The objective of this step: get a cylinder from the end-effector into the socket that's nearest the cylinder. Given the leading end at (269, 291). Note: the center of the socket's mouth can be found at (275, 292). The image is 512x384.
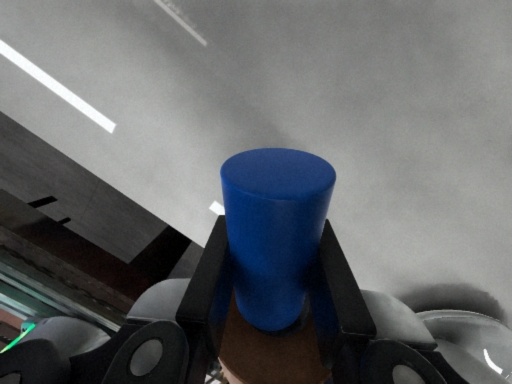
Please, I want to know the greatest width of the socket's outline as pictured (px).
73 px

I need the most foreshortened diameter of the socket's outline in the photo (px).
65 px

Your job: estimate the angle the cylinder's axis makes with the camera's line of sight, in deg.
28.8°

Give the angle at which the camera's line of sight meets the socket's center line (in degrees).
25.7°

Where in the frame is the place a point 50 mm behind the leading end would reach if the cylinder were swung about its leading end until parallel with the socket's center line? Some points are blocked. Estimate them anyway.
(277, 204)

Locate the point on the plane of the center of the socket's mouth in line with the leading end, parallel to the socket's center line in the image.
(268, 295)

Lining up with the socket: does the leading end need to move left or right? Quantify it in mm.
right, 3 mm

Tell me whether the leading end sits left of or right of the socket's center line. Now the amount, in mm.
left, 3 mm

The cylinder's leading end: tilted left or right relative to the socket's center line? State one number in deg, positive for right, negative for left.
+1.4

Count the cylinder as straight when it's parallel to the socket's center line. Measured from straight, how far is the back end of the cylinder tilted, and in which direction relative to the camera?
3.1°, away from the camera

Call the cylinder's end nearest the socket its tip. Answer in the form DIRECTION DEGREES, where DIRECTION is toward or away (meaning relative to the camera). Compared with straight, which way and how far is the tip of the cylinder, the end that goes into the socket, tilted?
toward 3.1

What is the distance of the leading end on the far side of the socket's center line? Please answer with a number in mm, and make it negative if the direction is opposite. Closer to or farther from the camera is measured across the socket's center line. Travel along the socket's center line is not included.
-2

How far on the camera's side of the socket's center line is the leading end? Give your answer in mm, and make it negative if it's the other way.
+2
